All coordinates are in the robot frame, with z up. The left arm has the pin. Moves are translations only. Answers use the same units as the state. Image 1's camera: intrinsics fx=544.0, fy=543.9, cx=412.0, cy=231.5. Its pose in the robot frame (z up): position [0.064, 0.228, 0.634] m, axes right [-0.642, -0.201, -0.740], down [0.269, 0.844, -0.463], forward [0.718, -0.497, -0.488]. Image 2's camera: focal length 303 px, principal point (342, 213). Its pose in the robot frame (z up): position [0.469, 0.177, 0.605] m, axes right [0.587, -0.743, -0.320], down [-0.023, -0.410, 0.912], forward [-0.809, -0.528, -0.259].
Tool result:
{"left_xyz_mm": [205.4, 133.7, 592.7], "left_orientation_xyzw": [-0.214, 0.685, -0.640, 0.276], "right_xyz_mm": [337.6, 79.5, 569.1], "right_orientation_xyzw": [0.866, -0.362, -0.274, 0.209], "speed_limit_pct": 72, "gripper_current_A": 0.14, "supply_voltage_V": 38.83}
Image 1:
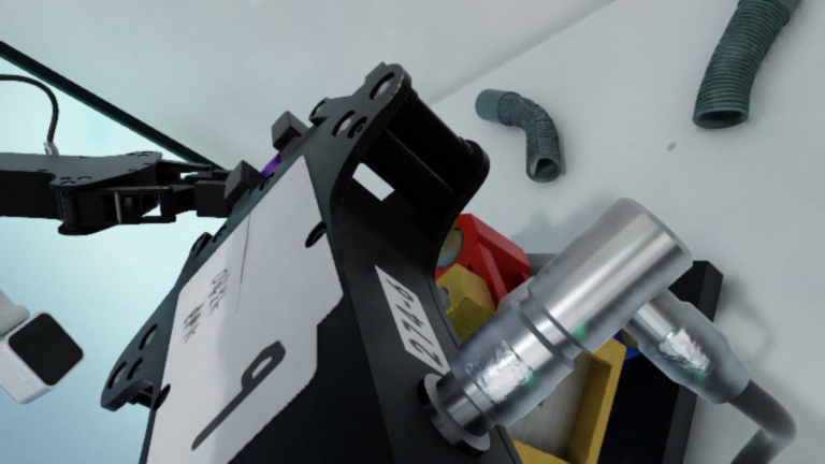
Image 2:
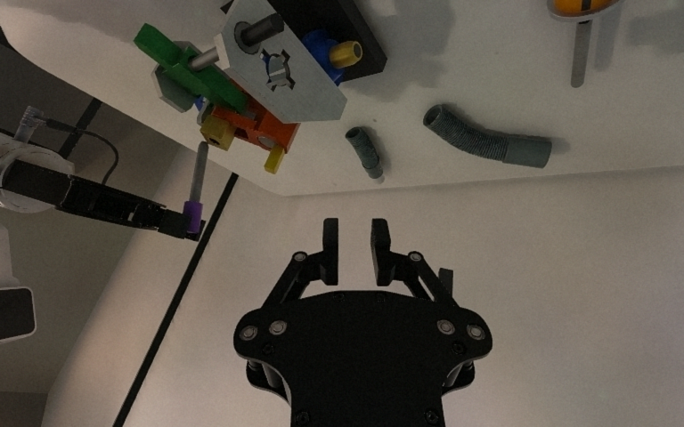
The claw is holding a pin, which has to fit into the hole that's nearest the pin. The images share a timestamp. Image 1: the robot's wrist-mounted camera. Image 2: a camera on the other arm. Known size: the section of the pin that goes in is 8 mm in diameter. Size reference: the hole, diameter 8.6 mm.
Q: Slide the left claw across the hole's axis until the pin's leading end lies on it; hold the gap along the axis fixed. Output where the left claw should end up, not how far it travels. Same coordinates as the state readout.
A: [212.8, 128.4, 592.7]
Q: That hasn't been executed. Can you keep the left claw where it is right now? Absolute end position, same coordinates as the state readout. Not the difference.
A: [205.4, 133.7, 592.7]
